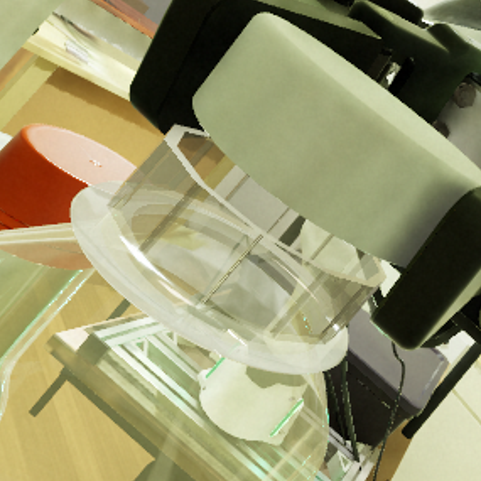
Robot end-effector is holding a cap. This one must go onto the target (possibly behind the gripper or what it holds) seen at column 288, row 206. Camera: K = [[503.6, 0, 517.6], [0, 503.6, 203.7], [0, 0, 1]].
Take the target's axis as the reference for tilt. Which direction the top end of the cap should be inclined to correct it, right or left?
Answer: It should be inclined to the right.

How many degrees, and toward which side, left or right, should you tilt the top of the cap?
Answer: 3 degrees, right

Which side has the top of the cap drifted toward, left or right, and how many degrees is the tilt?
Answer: Left, 3°

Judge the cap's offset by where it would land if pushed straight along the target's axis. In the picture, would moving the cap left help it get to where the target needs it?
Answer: Yes

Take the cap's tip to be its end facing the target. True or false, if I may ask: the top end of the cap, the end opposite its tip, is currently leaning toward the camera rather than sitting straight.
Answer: True

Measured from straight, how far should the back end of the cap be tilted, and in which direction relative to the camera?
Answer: 6°, away from the camera
